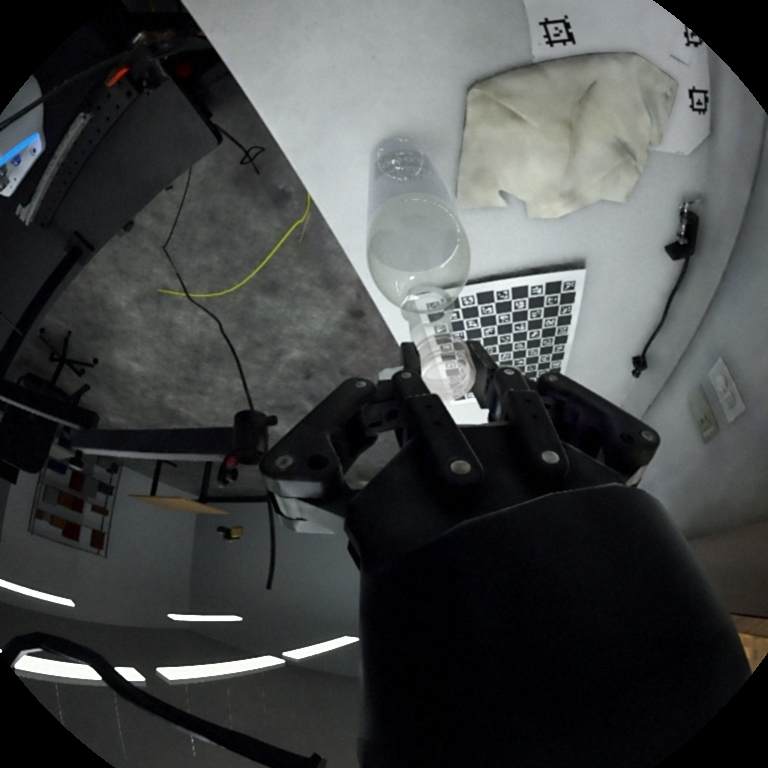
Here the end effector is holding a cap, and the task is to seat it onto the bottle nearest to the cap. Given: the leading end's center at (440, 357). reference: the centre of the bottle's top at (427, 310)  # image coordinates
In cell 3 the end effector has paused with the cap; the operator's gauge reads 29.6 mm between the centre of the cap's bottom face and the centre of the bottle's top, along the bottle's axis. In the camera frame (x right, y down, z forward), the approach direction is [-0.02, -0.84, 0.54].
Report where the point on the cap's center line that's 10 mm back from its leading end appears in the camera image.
(443, 369)

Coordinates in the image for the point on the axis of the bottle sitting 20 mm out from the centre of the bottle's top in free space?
(431, 337)

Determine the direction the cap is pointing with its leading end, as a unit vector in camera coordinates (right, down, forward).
[-0.02, -0.67, 0.74]

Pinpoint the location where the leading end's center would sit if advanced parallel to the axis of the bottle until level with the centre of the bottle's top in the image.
(433, 317)

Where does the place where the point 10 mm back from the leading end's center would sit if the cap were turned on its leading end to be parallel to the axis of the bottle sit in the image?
(442, 372)

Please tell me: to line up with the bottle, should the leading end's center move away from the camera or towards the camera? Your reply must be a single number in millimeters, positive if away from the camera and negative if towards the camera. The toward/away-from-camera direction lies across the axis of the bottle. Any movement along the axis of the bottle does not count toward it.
-6.1

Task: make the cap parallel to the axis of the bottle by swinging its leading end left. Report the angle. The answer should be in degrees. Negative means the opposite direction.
-3.5

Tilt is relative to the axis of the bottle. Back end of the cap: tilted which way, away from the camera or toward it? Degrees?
Toward the camera, 15.0°

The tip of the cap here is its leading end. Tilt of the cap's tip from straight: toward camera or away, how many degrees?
Away, 15.0°
